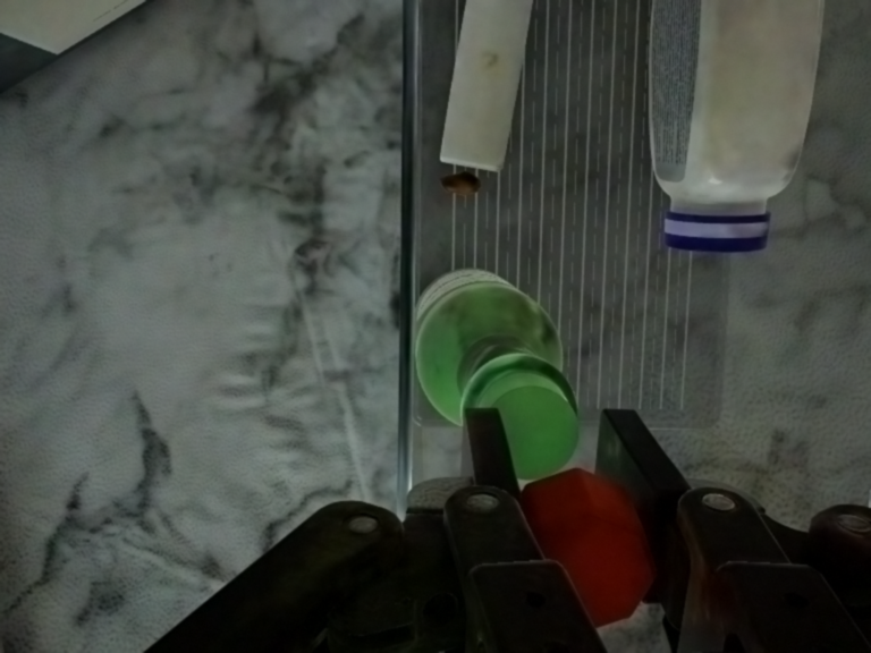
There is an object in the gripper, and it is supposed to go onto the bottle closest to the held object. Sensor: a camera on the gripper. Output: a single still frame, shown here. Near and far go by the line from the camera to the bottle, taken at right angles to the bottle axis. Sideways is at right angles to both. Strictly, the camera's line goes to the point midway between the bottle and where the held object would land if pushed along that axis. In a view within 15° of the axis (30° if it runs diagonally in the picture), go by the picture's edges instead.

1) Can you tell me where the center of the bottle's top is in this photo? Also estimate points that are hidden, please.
(530, 433)
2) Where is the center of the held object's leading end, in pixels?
(571, 529)
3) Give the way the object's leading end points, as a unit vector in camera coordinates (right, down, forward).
[-0.03, -0.33, 0.94]
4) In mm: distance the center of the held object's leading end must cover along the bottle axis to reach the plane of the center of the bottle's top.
37.0 mm
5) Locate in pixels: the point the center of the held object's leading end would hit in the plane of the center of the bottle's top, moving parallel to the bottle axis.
(537, 463)
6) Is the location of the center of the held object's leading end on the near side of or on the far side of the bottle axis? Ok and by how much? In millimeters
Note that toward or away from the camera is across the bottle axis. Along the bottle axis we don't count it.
Far side, 6.8 mm
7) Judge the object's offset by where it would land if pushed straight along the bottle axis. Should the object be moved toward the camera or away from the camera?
toward the camera
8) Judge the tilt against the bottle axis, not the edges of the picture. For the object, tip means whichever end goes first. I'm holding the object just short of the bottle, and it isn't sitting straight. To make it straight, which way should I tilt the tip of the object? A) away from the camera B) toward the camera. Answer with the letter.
A
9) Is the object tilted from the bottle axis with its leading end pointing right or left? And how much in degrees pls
Right, 5 degrees
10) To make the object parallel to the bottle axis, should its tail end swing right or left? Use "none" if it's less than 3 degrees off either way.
Right
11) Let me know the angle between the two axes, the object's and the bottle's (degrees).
11 degrees
